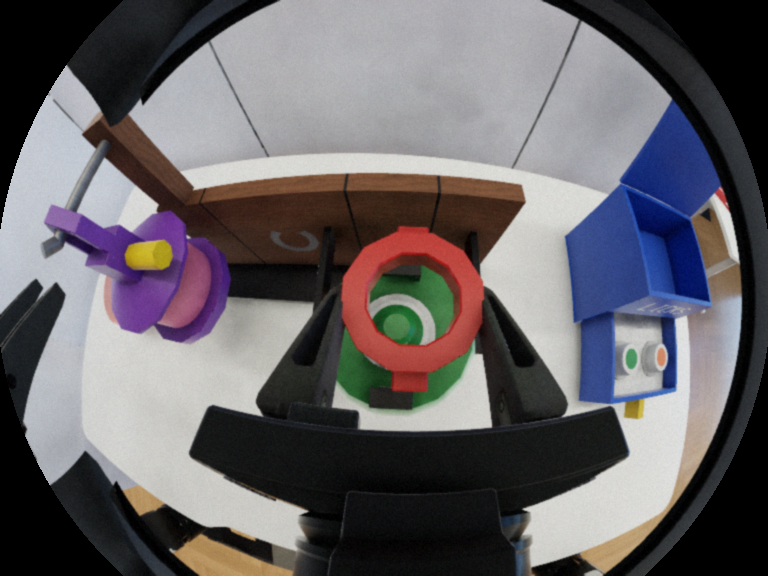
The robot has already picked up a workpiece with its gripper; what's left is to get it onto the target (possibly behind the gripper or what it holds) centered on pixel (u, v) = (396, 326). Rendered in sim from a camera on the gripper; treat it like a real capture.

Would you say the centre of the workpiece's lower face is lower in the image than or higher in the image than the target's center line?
Higher
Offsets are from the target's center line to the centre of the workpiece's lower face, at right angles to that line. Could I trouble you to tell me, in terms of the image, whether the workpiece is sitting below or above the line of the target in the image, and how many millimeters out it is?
Above, 7 mm
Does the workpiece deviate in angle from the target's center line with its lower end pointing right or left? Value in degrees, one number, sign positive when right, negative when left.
-0.5
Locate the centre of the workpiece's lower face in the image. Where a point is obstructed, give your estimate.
(411, 304)
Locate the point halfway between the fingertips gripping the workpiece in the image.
(412, 293)
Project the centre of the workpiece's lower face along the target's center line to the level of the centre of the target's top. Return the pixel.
(409, 312)
